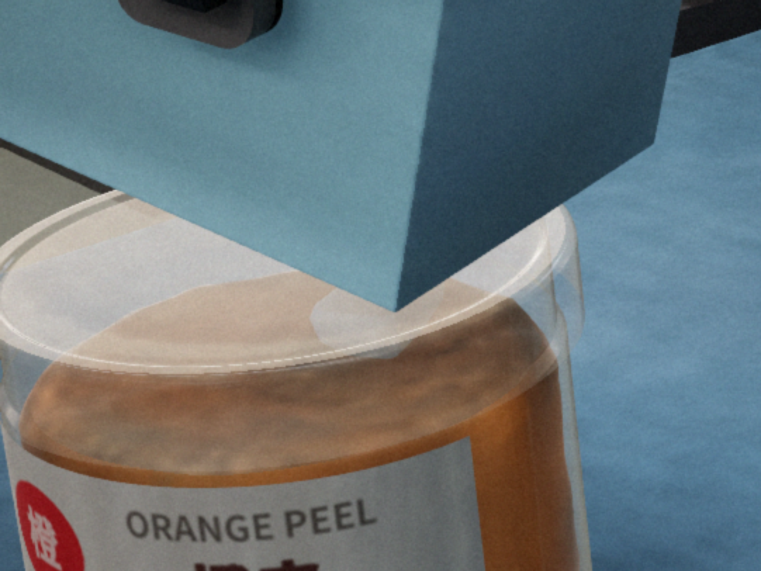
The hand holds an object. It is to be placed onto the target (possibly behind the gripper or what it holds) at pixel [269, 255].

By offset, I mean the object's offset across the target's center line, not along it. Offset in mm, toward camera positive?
-13.8 mm
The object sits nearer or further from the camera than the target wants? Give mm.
Further, 13.8 mm.
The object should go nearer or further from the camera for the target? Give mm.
Nearer, 13.8 mm.
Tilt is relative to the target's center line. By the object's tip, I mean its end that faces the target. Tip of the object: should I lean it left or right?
Right.
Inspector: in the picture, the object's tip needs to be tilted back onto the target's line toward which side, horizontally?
Right
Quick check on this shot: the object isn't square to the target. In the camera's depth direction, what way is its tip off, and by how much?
Away from the camera, 9.2°
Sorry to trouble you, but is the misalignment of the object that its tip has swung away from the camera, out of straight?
Yes
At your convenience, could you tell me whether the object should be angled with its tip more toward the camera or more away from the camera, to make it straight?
Toward
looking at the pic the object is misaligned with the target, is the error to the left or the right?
to the right
